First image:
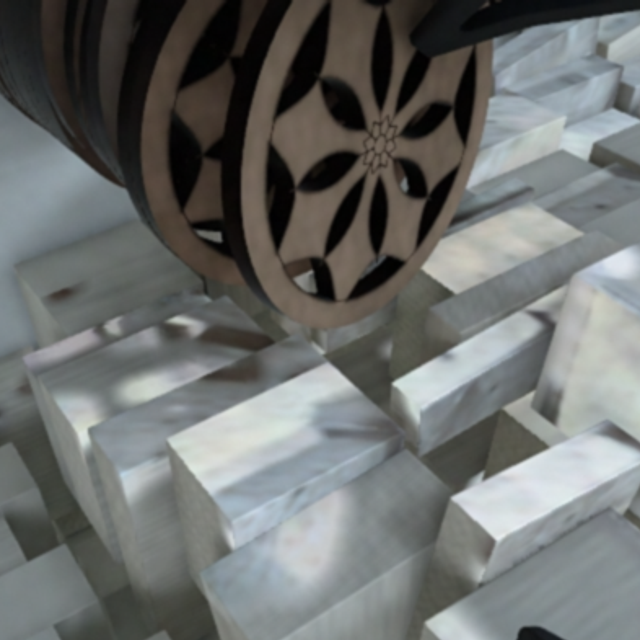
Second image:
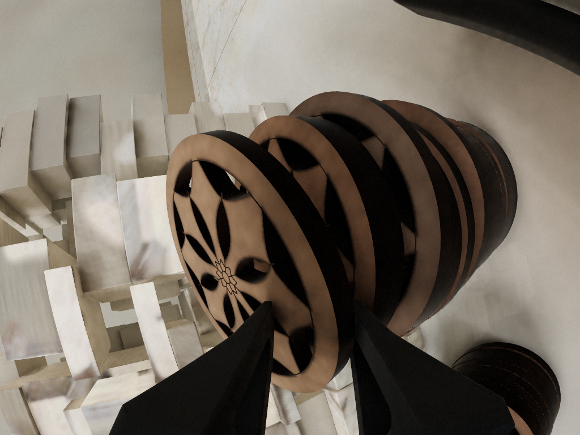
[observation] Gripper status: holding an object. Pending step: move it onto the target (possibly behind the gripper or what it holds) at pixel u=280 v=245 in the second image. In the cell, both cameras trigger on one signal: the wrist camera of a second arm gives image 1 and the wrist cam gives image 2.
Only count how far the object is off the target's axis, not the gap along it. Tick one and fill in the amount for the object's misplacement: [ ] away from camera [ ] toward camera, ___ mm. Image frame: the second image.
Toward camera, 1 mm
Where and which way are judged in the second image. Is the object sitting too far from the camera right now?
No
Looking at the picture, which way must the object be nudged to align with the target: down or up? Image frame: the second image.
Up
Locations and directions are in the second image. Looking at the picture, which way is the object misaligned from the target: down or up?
Down
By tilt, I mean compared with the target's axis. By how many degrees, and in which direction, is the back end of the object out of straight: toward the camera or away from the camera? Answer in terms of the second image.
7°, toward the camera
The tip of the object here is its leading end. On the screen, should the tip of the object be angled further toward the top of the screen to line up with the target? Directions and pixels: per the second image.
No
